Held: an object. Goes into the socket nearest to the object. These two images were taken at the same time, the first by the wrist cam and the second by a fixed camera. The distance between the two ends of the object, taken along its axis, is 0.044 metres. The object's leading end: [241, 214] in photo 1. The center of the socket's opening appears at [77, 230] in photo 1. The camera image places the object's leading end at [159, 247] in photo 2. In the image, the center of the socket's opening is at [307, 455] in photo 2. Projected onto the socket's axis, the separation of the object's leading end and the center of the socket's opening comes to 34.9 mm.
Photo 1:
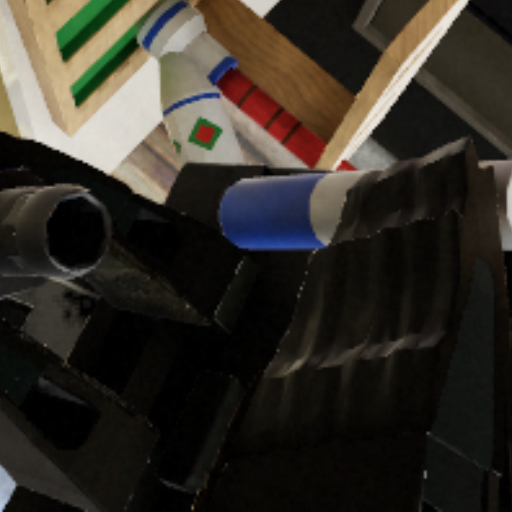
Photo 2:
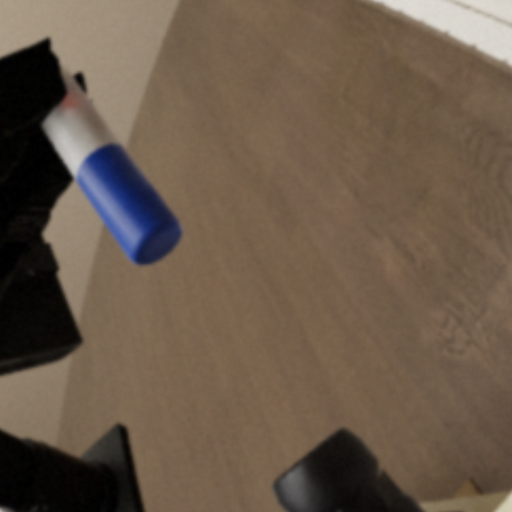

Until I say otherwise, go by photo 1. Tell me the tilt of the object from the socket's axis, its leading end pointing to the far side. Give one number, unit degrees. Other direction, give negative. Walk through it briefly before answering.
If it were straight, the object would be seen about 42° from end-on
It's seen about 40° from end-on
Its back end leans 42 - 40 = 2° to the near side, so its leading end points to the far side
So: +2
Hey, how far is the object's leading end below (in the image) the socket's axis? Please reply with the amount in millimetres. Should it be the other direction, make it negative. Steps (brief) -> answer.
Leading end at [241, 214], socket at [77, 230]
Gap along the axis ≈ 34.9 mm
Pushed straight in, it lands at [89, 219]
Its miss has a component of 11.1 px toward the top of the picture
Scale that way ≈ 6.69 px/mm
Offset = 11.1 / 6.69 = 1.7 mm
So: -1.7
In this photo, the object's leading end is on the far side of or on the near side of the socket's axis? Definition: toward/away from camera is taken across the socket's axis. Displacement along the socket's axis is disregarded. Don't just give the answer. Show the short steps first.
Photo 1: leading end at [241, 214], socket at [77, 230]
Photo 2: leading end at [159, 247], socket at [307, 455]
Let g be the gap along the axis, d the offset away from photo 1's camera, and s the offset downward in photo 1
s ≈ -1.7 mm
In photo 1 it looks 20.6 mm out along the axis: 0.54 g + 0.84 d + 0.01 s = 20.6
In photo 2 it looks 34.9 mm out along the axis: 1.0 g - 0.01 d = 34.9
Solving: g = 34.9 mm, d = 2.1 mm
So: Far side
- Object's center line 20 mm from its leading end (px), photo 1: [355, 210]
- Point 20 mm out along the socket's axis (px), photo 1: [158, 229]
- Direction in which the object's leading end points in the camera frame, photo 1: [-0.68, 0.14, 0.72]
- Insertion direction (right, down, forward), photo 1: [-0.70, 0.14, 0.70]
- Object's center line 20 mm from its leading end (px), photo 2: [92, 153]
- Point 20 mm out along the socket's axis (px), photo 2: [214, 339]
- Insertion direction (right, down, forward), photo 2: [0.64, 0.76, -0.12]
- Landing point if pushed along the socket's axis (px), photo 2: [317, 447]
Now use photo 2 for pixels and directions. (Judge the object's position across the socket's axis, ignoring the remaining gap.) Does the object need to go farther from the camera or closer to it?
Farther from the camera, by 2.0 mm.
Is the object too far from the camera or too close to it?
Too close to the camera, by 2.0 mm.
